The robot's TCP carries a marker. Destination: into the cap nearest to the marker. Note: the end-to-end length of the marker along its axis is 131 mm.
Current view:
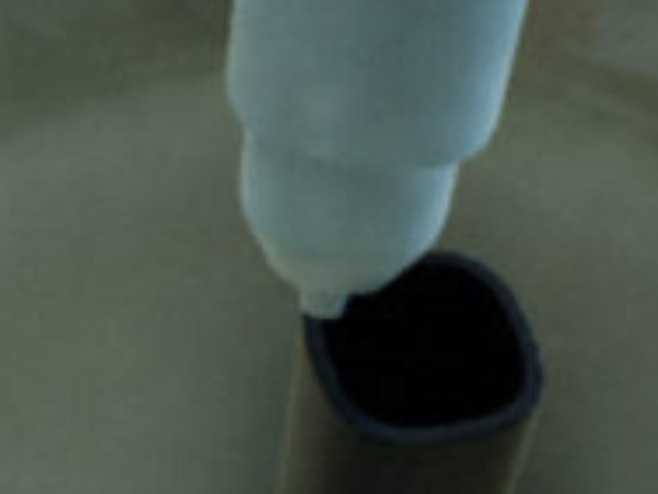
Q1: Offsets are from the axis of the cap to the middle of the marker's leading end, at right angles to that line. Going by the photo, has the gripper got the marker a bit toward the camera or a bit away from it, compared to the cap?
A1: A bit toward the camera, 2.3 mm.
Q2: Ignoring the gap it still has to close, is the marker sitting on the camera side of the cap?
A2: Yes
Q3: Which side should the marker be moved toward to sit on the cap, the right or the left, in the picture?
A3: right
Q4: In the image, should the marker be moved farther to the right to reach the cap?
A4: Yes
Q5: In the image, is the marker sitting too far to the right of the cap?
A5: No
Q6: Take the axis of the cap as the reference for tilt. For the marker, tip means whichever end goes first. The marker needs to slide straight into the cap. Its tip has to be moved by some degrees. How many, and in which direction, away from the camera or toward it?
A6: 5 degrees, away from the camera.
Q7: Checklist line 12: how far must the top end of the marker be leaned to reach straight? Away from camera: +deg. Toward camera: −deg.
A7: -5°
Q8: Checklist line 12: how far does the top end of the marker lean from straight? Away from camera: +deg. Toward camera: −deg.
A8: 5°
